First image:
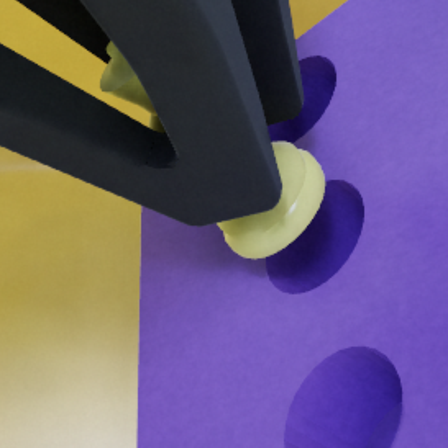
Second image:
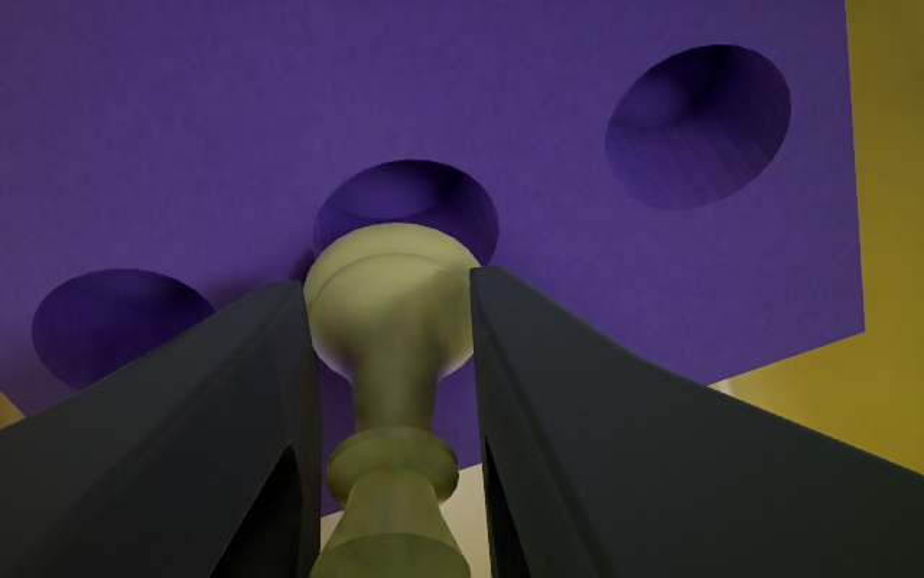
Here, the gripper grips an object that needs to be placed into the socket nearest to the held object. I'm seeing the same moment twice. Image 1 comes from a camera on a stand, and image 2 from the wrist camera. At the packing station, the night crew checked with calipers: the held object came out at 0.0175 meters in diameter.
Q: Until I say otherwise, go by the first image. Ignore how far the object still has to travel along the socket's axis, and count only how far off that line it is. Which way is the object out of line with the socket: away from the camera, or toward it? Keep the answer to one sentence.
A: It is out of line away from the camera.

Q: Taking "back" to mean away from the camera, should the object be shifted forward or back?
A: forward

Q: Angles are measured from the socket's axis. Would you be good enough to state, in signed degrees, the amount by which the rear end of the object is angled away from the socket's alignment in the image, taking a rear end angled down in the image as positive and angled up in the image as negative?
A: -5°

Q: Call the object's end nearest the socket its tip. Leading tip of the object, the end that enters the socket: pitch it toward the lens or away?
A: Away
